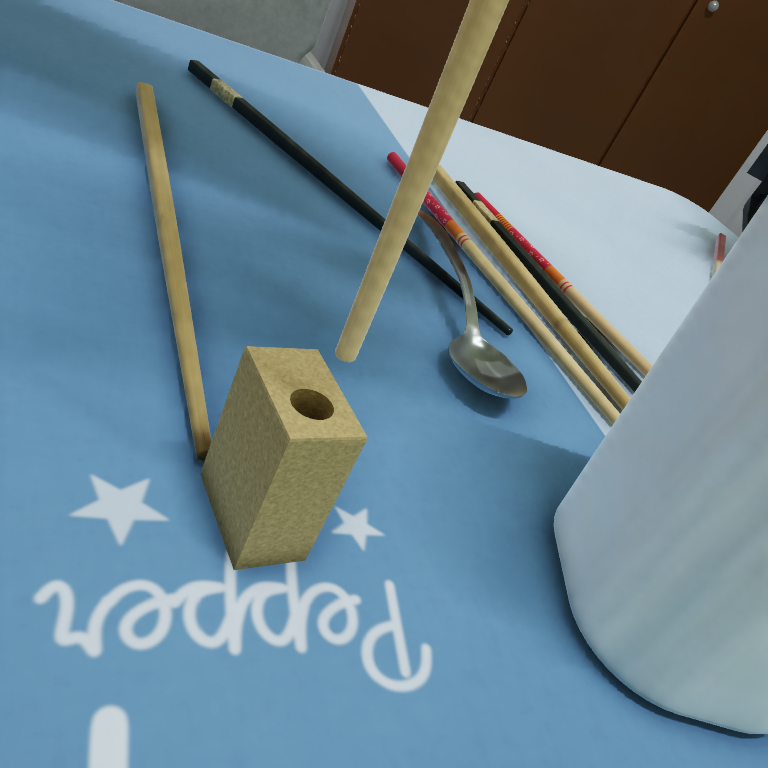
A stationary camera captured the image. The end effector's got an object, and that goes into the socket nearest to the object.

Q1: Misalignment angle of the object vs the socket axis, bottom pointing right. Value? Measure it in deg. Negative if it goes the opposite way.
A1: +2
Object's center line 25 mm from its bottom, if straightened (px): (395, 243)

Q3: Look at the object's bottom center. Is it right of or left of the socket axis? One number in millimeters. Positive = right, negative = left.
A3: +2.0

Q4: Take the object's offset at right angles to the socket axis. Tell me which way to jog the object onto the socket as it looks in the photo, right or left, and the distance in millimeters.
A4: Left, 2.0 millimeters
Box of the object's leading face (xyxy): [333, 349, 355, 363]
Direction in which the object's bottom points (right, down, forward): [-0.34, 0.75, 0.56]
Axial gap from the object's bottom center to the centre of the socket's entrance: 13.2 mm
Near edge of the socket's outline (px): (306, 417)
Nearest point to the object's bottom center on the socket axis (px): (334, 352)

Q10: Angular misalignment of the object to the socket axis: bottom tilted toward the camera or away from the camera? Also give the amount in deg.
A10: 1° away
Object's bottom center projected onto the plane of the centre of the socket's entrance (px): (321, 408)
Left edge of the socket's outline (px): (290, 394)
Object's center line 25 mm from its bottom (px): (390, 242)
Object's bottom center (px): (344, 356)
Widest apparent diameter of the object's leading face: 22 px
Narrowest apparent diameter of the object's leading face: 12 px
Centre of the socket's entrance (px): (312, 404)
